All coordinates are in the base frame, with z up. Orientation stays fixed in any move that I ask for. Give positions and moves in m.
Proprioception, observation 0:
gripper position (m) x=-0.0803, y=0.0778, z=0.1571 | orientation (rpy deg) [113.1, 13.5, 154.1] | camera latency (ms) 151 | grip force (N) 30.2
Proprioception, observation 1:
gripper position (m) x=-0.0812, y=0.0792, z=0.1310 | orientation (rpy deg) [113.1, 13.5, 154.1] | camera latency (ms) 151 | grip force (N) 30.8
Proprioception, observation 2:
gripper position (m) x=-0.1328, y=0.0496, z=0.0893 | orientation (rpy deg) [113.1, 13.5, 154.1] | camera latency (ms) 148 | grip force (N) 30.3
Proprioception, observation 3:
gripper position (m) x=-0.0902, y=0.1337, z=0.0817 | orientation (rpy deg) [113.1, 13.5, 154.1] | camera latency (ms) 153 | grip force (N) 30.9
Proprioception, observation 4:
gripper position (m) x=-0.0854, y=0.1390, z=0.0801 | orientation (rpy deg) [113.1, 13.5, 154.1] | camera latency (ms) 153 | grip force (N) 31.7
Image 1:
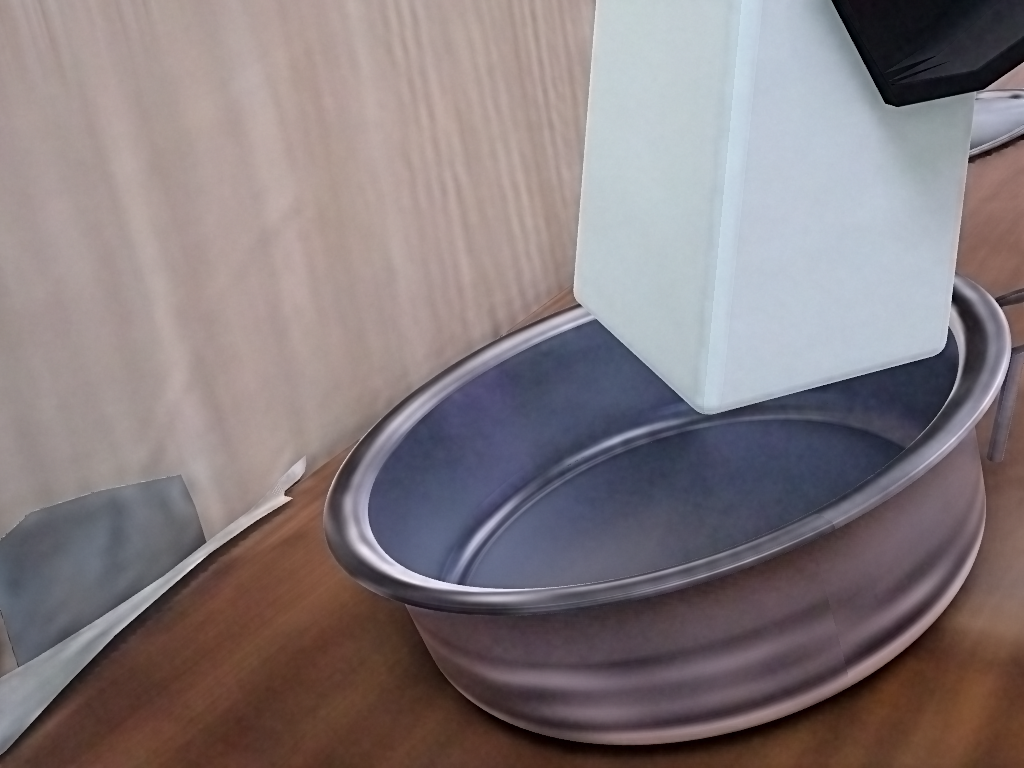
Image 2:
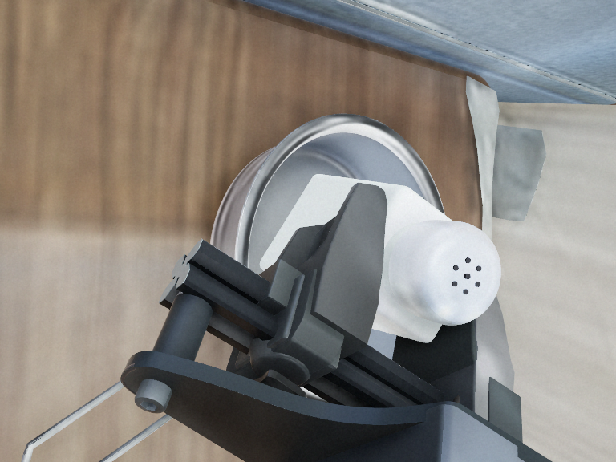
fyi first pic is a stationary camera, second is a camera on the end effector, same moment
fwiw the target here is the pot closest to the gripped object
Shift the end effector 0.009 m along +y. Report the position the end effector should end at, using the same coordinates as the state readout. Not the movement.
x=-0.0854, y=0.1480, z=0.0801

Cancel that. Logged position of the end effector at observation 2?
x=-0.1328, y=0.0496, z=0.0893

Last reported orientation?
[113.1, 13.5, 154.1]

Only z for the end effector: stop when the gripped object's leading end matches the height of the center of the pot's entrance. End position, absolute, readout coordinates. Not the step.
x=-0.0854, y=0.1390, z=0.0689
